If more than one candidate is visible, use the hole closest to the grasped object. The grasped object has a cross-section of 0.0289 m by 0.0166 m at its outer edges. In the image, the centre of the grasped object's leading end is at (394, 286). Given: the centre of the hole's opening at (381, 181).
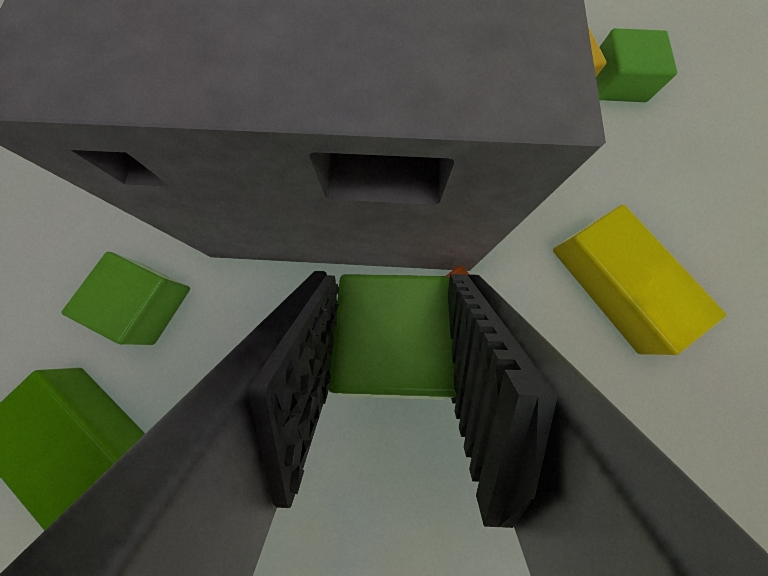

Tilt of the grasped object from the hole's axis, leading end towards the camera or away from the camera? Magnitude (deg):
11.6 degrees away
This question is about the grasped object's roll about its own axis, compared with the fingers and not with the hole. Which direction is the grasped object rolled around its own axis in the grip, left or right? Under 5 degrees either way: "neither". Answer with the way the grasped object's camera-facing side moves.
neither
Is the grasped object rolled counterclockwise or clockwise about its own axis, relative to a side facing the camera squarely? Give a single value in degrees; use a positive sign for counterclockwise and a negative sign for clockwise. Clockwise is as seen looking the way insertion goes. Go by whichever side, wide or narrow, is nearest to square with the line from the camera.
-0.5
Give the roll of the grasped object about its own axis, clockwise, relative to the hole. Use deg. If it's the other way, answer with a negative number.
-1.4
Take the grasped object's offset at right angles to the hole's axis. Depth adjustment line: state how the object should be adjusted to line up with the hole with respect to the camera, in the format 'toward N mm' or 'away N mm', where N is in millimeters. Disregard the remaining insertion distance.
toward 19.2 mm
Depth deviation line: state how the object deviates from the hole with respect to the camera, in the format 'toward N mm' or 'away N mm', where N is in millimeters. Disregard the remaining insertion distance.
away 19.2 mm
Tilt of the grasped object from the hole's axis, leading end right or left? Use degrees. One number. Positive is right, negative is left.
-1.3
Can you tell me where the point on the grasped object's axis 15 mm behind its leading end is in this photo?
(394, 339)
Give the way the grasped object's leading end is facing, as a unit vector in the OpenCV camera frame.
[0.03, -0.91, 0.42]
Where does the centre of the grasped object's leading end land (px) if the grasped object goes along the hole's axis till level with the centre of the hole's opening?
(398, 222)
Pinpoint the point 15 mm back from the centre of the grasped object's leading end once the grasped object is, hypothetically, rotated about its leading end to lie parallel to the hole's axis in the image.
(392, 340)
